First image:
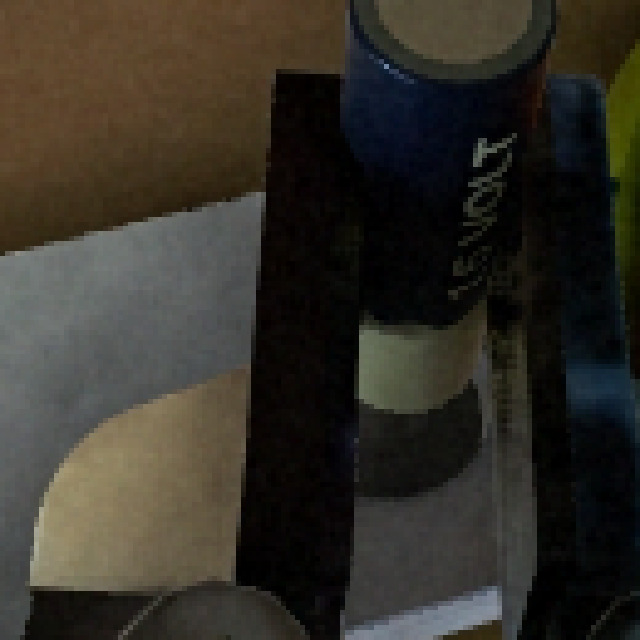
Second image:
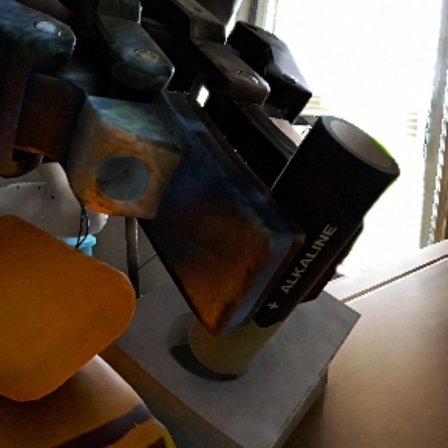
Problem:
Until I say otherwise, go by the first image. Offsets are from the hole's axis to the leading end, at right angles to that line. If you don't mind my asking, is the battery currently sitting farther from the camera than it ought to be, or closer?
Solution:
farther

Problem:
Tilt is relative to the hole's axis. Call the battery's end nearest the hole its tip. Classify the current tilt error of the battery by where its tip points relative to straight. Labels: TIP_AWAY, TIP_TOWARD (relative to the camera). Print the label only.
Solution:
TIP_TOWARD

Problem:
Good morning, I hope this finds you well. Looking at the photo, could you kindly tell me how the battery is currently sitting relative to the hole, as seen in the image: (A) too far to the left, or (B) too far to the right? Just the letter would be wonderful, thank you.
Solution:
B

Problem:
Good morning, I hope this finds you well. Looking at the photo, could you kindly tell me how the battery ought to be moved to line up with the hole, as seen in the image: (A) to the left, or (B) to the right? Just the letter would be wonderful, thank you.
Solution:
A

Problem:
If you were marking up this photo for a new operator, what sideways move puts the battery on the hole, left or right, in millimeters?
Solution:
Left, 1 mm
